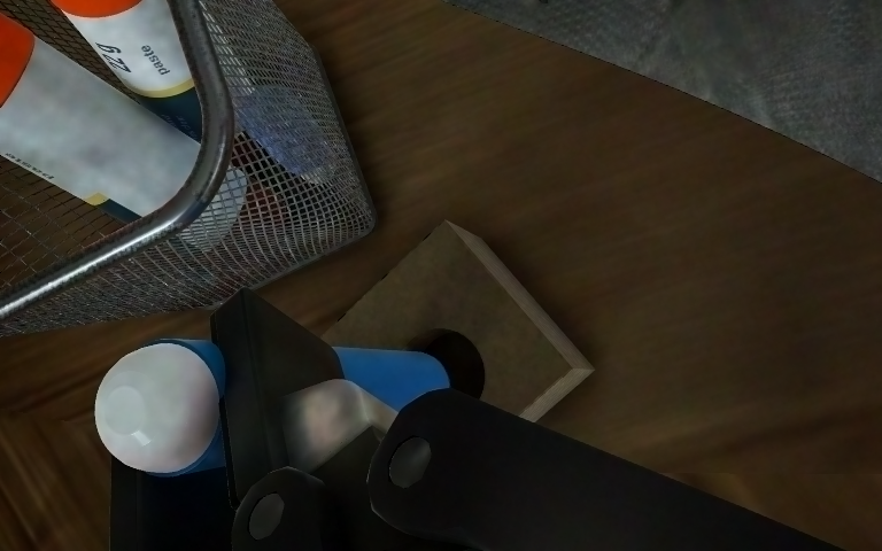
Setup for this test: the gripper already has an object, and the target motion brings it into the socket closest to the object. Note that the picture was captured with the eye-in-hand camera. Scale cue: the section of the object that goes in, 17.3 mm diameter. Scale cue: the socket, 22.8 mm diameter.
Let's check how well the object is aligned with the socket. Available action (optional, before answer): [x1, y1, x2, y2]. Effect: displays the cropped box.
[320, 290, 540, 510]
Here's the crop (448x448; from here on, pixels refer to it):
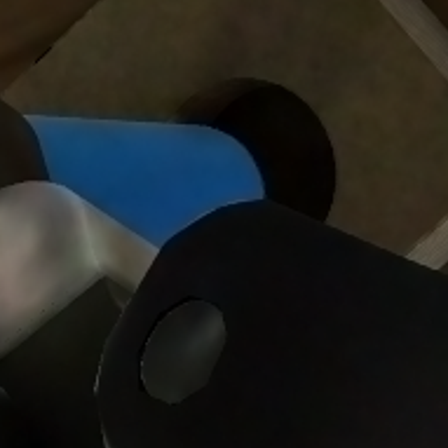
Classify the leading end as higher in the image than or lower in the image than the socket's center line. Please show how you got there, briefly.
Leading end at x=195, y=199, socket at x=242, y=174
Gap along the axis ≈ 4.1 mm
Pushed straight in, it lands at x=207, y=198
Its miss has a component of 23.5 px down in the image
Scale that way ≈ 8.51 px/mm
Offset = 23.5 / 8.51 = 2.8 mm
Answer: Lower
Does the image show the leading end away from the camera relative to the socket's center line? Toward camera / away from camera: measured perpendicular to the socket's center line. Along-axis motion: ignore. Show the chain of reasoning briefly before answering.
Leading end at x=195, y=199, socket at x=242, y=174
Gap along the axis ≈ 4.1 mm
Pushed straight in, it lands at x=207, y=198
Its miss has a component of 35.9 px away from the camera
Scale that way ≈ 7.96 px/mm
Offset = 35.9 / 7.96 = 4.5 mm
Answer: Yes
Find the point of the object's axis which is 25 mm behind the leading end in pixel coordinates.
x=112, y=205
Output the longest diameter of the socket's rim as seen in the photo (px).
195 px
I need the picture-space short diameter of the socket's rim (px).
182 px
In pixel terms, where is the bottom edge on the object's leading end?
x=196, y=273
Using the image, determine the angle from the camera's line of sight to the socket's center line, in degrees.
19°
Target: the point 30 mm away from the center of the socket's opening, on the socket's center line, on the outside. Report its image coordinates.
x=147, y=174
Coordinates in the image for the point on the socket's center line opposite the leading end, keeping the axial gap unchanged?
x=231, y=174
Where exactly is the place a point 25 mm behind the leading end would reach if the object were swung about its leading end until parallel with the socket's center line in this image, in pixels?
x=110, y=201
